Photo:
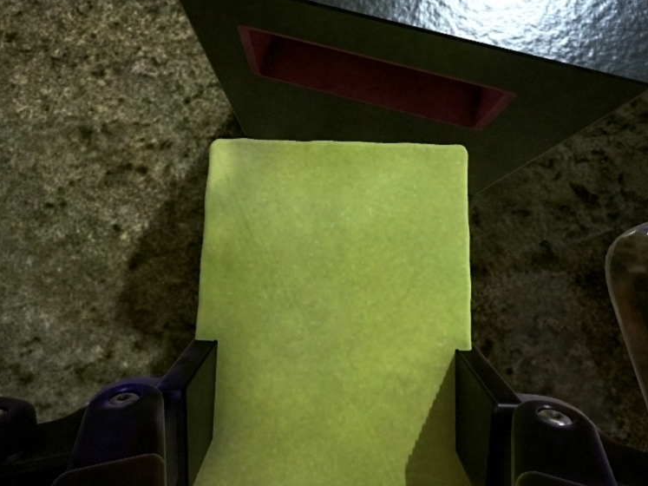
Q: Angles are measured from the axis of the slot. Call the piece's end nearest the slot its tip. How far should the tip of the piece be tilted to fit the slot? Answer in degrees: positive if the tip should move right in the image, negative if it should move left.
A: +13°
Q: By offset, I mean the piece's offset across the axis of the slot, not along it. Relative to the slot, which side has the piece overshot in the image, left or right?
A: Left
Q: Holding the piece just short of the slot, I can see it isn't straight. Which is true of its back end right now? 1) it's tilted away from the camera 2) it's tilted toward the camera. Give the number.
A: 2
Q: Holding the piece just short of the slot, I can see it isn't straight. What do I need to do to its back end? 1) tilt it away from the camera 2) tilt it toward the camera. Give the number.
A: 1
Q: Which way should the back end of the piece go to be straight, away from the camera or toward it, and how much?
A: Away from the camera, 2 degrees.
